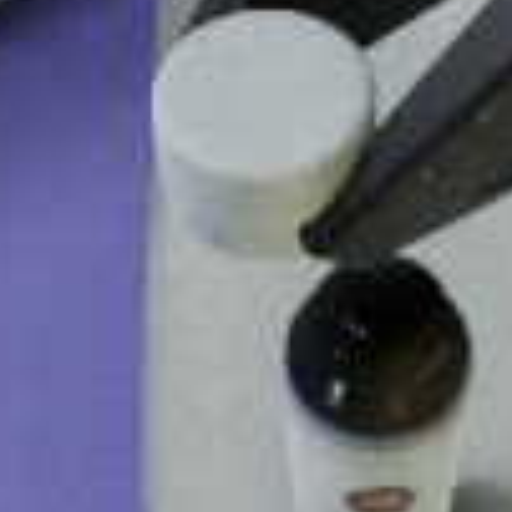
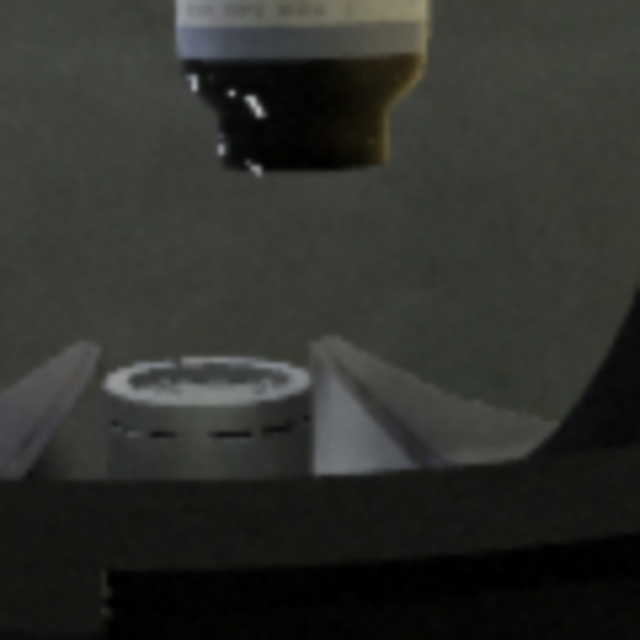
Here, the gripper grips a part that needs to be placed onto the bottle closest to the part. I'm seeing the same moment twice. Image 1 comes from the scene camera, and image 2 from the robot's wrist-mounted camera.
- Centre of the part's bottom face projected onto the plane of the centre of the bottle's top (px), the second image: [207, 156]
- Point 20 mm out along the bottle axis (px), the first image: [385, 208]

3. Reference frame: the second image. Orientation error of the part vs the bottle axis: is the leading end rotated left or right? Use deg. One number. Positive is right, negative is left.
-0.4
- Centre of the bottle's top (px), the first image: [380, 309]
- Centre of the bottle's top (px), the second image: [304, 163]
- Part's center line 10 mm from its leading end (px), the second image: [209, 470]
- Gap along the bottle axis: 24 mm
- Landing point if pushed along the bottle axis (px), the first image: [277, 299]
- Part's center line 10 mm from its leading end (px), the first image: [264, 110]

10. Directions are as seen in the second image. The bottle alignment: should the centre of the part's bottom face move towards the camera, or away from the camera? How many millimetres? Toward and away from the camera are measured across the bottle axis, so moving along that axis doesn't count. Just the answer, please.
8 mm towards

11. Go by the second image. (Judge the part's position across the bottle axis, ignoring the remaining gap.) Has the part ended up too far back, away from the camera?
Yes
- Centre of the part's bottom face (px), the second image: [208, 380]
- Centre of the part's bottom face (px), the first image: [267, 174]
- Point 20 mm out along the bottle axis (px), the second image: [305, 360]

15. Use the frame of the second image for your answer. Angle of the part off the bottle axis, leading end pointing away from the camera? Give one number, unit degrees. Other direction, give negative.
0.4
